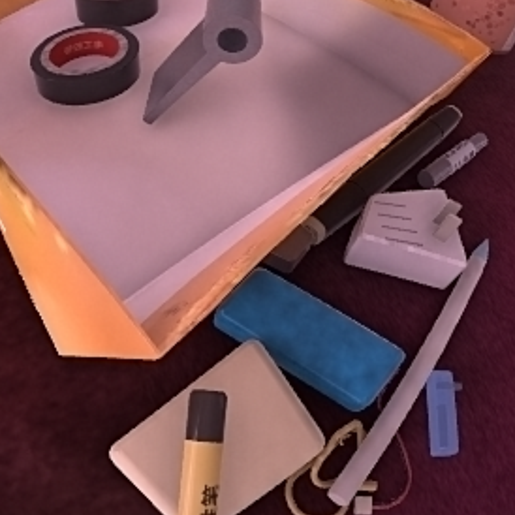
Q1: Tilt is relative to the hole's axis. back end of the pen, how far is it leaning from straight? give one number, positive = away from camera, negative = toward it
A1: +13°
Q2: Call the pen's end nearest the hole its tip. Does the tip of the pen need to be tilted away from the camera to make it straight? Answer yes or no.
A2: yes
